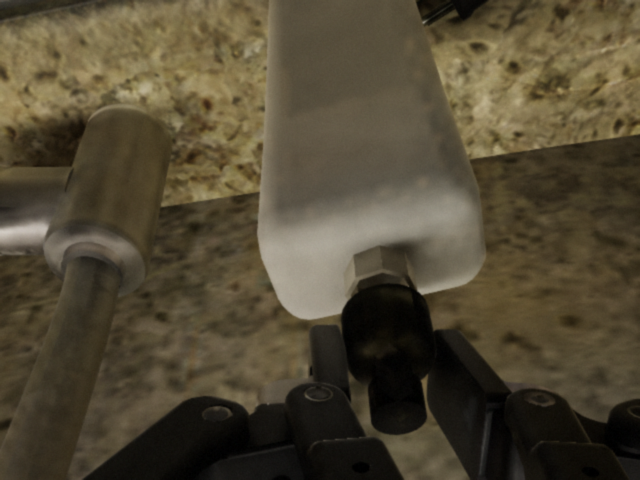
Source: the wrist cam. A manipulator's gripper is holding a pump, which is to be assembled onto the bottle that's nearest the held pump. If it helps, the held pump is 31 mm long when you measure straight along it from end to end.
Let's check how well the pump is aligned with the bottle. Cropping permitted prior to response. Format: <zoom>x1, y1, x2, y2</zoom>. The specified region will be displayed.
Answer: <zoom>270, 200, 520, 450</zoom>
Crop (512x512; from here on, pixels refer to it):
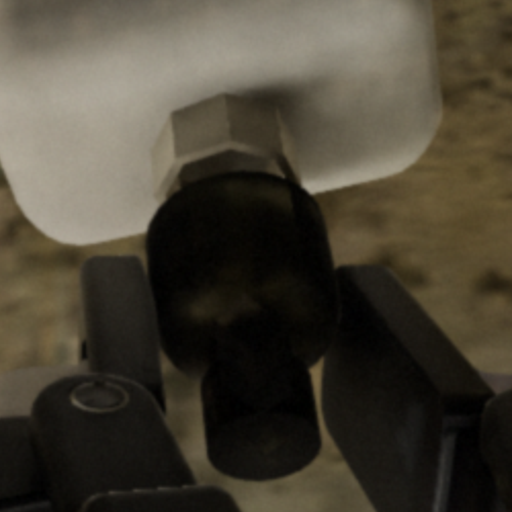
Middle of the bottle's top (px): [228, 192]
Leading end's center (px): [235, 236]
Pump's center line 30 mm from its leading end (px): [263, 447]
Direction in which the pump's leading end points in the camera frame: [-0.04, -0.71, 0.70]
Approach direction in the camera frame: [-0.03, -0.69, 0.73]
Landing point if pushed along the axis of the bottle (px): [228, 183]
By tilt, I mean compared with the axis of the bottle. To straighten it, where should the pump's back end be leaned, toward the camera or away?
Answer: It should be leaned toward the camera.
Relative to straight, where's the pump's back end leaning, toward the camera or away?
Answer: It's leaning away from the camera.
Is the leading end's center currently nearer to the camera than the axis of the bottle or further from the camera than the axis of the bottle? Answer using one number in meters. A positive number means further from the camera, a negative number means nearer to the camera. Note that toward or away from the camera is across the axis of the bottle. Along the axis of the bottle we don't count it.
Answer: -0.0019
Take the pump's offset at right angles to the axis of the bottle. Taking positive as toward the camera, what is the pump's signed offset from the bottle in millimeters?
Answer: +1.9 mm
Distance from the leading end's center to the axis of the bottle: 0.0019 m
